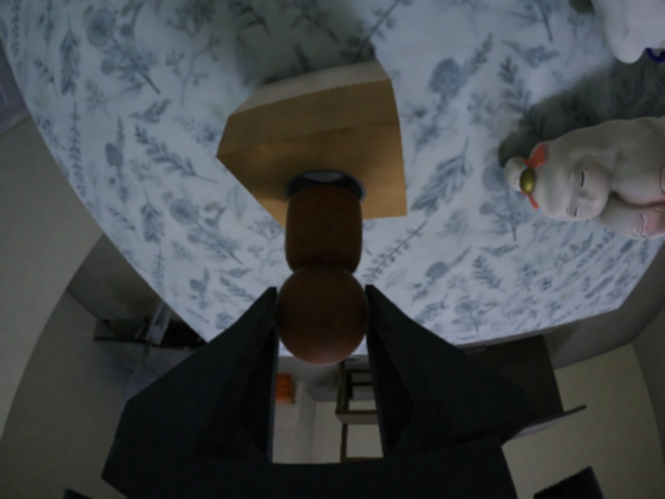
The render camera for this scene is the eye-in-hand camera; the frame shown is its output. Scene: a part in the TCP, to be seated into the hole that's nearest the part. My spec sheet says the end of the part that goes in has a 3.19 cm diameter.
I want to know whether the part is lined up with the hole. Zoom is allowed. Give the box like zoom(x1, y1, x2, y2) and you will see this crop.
zoom(210, 90, 520, 400)
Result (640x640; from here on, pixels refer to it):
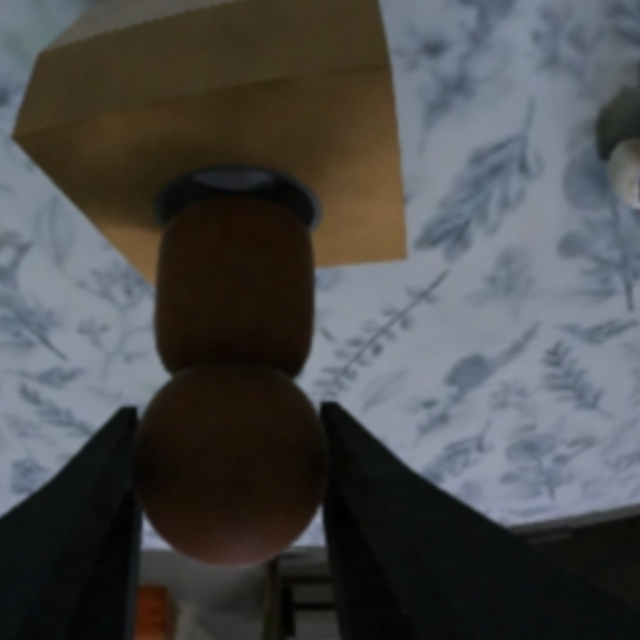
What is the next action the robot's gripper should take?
Shift the part 2 mm away from the camera. Then guide it straight in.
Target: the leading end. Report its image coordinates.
(236, 233)
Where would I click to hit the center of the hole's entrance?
(237, 215)
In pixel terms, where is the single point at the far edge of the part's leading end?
(235, 266)
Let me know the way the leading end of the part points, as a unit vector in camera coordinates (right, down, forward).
[0.02, -0.93, 0.36]
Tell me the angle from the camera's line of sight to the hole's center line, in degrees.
58
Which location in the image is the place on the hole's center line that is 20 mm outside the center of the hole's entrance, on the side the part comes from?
(234, 298)
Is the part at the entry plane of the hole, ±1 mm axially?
No
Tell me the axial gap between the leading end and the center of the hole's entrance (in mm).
6
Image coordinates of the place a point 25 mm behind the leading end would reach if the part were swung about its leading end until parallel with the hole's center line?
(233, 345)
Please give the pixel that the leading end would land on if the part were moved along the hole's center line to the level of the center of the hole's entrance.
(237, 210)
